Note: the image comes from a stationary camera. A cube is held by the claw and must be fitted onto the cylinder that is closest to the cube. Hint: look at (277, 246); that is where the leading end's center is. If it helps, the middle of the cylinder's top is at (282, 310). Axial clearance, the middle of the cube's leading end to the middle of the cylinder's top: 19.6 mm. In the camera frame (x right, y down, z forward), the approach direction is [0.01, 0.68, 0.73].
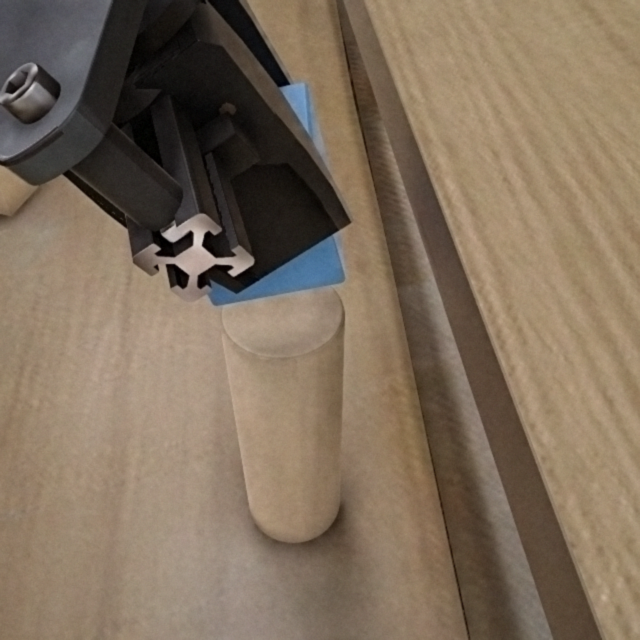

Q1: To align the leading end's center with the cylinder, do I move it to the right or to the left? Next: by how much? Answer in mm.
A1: 0 mm

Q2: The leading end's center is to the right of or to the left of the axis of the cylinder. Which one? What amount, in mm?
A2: 0 mm

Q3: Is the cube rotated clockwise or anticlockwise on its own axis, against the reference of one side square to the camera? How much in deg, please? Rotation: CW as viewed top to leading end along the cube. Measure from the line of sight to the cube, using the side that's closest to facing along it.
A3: 14° clockwise

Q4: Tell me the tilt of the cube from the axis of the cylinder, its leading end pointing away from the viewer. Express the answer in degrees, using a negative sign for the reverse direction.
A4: 7

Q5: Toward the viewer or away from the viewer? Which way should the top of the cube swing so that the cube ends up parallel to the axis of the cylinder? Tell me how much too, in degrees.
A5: 7° away

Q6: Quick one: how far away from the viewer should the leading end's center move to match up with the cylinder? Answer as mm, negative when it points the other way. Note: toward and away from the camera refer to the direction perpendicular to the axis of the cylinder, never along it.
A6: 0

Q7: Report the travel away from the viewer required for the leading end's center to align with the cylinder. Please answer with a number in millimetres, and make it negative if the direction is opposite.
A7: 0

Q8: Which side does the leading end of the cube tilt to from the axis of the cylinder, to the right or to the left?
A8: right

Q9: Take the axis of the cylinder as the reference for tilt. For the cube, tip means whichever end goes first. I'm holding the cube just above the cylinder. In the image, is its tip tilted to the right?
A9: Yes
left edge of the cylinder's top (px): (218, 314)
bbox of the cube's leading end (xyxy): [212, 189, 346, 308]
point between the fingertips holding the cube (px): (281, 192)
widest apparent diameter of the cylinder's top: 125 px
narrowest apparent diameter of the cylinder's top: 91 px
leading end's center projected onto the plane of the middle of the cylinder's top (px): (281, 309)
